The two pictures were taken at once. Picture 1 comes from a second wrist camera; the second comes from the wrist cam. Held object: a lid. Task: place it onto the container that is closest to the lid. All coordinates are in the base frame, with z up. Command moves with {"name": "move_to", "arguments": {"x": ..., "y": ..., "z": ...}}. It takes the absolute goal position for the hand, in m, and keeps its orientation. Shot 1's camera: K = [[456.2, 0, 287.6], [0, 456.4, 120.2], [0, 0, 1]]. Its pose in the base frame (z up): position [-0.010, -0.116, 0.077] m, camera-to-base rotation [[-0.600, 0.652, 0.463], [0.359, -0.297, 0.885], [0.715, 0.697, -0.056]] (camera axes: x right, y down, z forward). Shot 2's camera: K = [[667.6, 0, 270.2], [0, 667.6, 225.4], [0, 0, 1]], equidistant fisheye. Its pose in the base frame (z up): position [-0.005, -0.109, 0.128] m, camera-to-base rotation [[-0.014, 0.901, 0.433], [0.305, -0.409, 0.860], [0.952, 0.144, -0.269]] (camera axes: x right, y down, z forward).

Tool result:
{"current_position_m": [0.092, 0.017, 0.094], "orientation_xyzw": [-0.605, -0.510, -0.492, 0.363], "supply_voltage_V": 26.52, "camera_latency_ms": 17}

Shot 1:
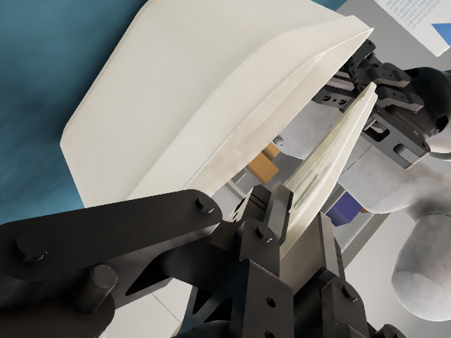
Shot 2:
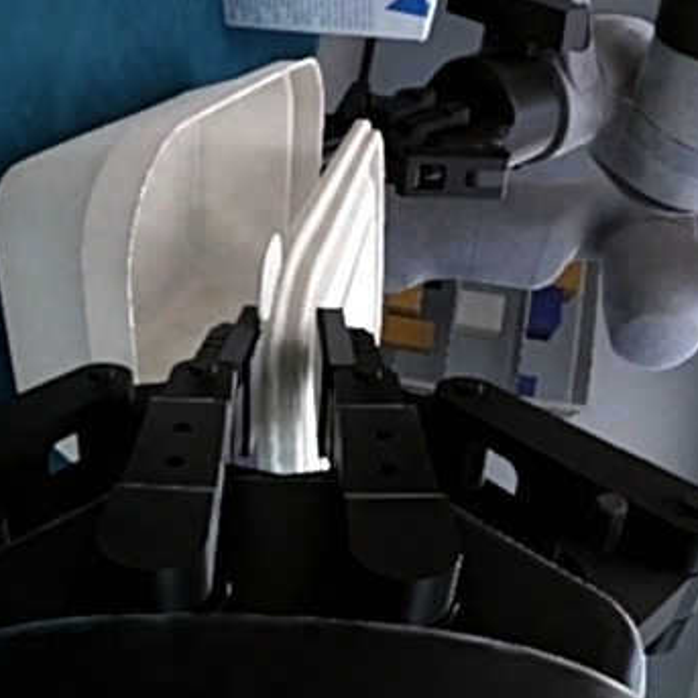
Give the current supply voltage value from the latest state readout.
26.52 V
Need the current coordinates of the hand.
[0.092, 0.017, 0.094]
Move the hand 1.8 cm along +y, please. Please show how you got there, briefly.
Now at [0.092, 0.017, 0.094]
Move by [0.000, 0.018, 0.000]
x: 0.092 + 0.000 = 0.092
y: 0.017 + 0.018 = 0.035
z: 0.094 + 0.000 = 0.094
So: {"name": "move_to", "arguments": {"x": 0.092, "y": 0.035, "z": 0.094}}
